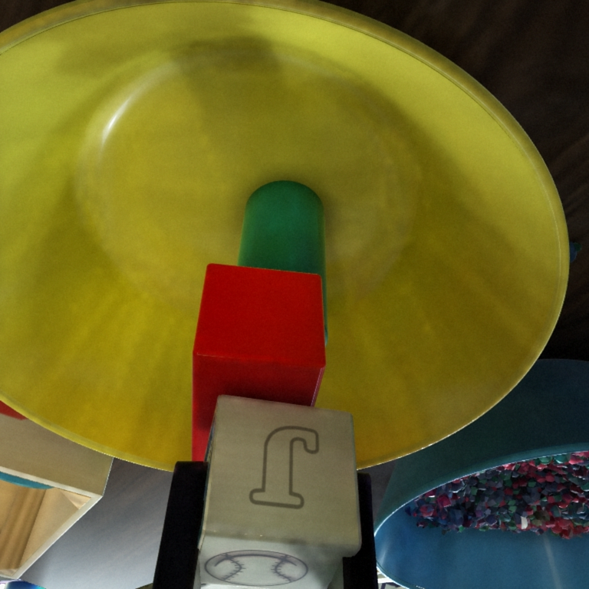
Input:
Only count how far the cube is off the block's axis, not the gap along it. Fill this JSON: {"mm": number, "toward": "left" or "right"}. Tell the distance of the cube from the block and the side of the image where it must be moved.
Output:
{"mm": 6.1, "toward": "left"}

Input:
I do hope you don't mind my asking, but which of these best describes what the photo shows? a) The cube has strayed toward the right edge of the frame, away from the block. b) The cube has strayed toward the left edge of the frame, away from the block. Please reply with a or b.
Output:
a

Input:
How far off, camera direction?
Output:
5.8 mm too close to the camera.

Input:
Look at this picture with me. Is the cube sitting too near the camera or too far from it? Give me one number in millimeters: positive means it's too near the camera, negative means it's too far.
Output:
+5.8 mm

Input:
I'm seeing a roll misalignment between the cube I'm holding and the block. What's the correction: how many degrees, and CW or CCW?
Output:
5.1° CCW

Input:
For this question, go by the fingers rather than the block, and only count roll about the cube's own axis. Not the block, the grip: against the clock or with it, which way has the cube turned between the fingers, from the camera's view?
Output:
with

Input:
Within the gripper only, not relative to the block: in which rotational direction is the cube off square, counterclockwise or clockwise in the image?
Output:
Clockwise

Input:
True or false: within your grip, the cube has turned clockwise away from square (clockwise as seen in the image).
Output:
True
